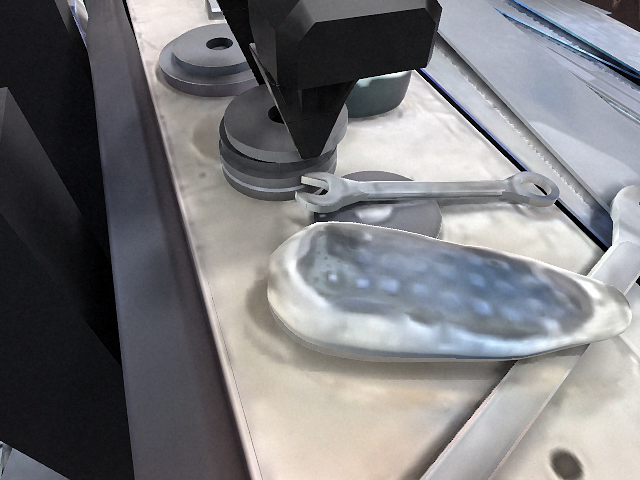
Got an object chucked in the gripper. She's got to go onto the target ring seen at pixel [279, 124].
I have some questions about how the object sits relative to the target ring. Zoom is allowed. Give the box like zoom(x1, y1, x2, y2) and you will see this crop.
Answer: zoom(200, 0, 480, 280)
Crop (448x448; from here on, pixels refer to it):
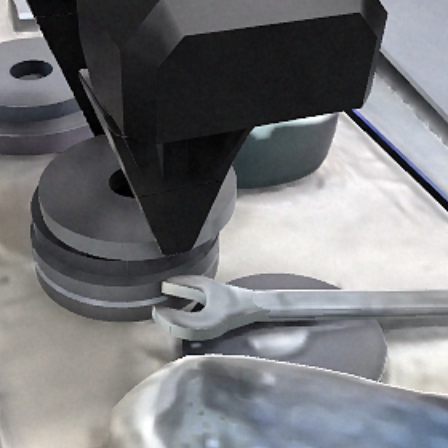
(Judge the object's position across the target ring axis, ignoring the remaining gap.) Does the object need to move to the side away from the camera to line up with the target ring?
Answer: Yes
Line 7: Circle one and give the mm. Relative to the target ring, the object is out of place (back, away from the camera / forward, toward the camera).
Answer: Forward, toward the camera, 4.2 mm
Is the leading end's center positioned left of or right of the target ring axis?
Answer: Right
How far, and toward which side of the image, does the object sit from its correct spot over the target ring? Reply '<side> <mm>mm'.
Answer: right 4.7mm
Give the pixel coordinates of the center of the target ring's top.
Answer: (126, 199)
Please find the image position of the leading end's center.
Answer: (138, 198)
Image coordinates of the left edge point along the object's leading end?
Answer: (41, 204)
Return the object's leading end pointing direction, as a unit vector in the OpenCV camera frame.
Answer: [0.01, 0.65, 0.76]
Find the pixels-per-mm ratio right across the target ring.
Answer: 2.6
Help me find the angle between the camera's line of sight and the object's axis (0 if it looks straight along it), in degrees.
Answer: 56°
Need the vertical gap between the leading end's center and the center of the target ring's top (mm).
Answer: 3.2 mm
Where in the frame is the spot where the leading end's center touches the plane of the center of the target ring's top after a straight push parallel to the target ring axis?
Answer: (139, 205)
